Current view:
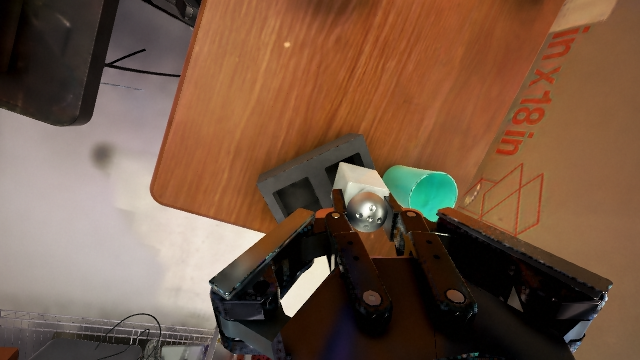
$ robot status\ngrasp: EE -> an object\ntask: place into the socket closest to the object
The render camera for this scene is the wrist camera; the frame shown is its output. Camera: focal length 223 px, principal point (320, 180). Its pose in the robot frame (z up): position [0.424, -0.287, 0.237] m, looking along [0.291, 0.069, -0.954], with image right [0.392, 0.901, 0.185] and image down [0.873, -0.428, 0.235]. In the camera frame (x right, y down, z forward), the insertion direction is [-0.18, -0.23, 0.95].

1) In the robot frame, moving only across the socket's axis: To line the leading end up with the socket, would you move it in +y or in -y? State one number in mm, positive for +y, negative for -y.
-0.2
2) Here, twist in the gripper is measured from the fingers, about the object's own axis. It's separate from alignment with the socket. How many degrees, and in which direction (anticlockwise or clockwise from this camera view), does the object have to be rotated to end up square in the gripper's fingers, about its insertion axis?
15°, anticlockwise
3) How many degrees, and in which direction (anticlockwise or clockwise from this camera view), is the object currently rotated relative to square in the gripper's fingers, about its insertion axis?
15°, clockwise
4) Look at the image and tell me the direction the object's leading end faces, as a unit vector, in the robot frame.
[0.08, 0.19, -0.98]
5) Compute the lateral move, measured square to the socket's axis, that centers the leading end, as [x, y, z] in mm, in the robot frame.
[-5.8, -0.2, 0.0]
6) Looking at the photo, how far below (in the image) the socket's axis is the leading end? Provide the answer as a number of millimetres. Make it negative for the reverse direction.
5.3
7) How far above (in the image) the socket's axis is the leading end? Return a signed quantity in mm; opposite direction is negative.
-5.3
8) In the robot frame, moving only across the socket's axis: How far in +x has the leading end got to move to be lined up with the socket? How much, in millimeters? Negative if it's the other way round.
-5.8
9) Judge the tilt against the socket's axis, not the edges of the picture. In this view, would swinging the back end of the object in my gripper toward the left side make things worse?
Yes
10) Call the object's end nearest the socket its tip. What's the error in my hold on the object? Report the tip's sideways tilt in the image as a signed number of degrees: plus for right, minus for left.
12°
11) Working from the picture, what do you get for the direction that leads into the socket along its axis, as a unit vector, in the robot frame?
[0.00, 0.00, -1.00]
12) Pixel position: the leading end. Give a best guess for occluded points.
(353, 184)
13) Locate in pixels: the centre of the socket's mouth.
(348, 177)
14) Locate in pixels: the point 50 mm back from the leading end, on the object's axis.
(361, 202)
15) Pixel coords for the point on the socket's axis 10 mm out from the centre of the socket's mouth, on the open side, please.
(352, 179)
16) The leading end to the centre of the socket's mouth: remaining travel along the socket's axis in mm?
6.4 mm
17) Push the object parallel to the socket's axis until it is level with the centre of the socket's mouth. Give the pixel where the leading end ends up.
(351, 182)
